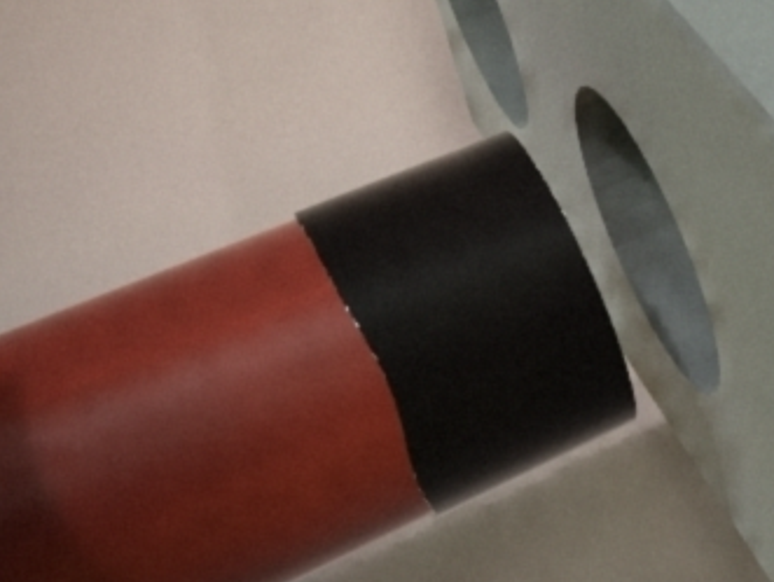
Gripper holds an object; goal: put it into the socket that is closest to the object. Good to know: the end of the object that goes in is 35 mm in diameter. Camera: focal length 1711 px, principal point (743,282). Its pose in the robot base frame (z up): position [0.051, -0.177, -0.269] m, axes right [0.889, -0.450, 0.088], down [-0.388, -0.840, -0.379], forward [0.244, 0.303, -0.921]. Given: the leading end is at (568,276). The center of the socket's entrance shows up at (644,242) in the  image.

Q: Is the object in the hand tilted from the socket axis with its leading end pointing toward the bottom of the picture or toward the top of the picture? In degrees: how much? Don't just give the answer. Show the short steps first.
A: Leading end at (568,276)
50 mm back along its center line: (126,471)
If it were straight, that would be at (122,465)
The difference has a component of 6.6 px toward the bottom of the picture
At about 9.75 px/mm, that's 6.6 / 9.75 = 0.7 mm
Its rear end leans asin(0.7 / 50) = 1° that way, so its leading end points toward the top of the picture
=> 1 degree up

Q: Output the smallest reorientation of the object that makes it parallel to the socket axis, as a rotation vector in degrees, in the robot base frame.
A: [0, 1, 0]

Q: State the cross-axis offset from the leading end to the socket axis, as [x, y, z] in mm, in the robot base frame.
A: [0.0, 0.8, -1.6]

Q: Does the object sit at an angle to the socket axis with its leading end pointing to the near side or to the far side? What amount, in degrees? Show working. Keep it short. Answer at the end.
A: If it were straight, the object would be seen about 81° from end-on
It's seen about 82° from end-on
Its rear end leans 82 - 81 = 1° to the far side, so its leading end points to the near side
=> 1 degree to the near side

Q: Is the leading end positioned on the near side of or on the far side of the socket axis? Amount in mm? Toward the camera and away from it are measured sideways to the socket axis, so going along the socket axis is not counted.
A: 1.8 mm to the near side

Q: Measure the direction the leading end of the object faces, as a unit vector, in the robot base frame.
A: [1.00, 0.01, 0.02]

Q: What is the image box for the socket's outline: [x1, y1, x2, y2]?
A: [574, 86, 719, 394]

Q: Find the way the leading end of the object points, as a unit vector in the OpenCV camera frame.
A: [0.89, -0.40, 0.23]

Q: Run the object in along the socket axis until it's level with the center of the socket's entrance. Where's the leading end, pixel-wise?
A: (648,243)

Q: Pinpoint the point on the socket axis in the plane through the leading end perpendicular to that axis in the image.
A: (565,275)
